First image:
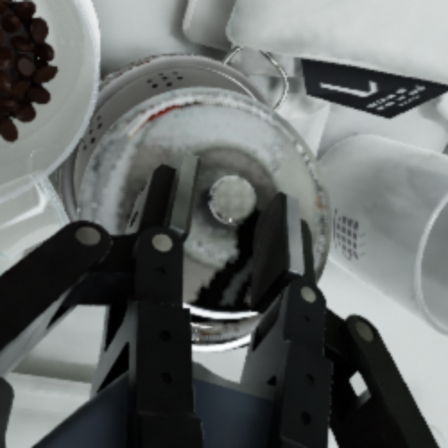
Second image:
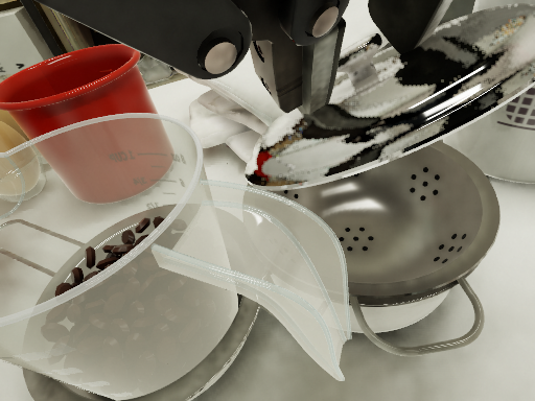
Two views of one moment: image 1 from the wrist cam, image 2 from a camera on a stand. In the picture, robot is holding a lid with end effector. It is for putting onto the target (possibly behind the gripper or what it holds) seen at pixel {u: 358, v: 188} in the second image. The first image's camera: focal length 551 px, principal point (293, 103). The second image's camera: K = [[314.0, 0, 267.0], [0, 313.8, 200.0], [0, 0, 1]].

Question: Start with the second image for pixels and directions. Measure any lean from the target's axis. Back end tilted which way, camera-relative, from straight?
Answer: Away from the camera.
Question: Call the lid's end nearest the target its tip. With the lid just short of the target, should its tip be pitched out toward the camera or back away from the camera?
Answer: Back away from the camera
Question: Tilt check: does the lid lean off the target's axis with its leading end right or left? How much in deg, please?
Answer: 25.3 deg right
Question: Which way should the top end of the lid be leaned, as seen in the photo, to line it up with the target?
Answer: Right
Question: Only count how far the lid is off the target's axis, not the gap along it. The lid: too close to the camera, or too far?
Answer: Too close
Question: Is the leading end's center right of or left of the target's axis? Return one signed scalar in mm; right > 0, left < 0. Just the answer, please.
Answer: 3.6
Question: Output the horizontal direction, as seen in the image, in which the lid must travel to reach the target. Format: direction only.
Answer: left
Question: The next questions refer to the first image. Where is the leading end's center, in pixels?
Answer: (217, 209)
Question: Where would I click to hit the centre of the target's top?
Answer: (184, 171)
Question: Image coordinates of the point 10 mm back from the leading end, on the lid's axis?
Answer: (226, 203)
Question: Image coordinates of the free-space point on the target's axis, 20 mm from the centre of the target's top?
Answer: (200, 182)
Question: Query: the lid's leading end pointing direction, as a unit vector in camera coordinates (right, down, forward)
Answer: [-0.44, 0.35, 0.82]
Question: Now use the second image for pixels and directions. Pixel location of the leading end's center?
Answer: (374, 101)
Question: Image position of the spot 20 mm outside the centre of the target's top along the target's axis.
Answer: (360, 149)
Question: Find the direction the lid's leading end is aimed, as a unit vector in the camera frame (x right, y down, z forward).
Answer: [0.50, 0.79, 0.35]
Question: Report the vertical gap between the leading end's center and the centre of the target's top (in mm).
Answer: 40.7
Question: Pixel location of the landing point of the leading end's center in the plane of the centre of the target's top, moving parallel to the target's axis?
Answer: (367, 193)
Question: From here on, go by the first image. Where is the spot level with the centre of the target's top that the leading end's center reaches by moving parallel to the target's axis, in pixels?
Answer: (181, 181)
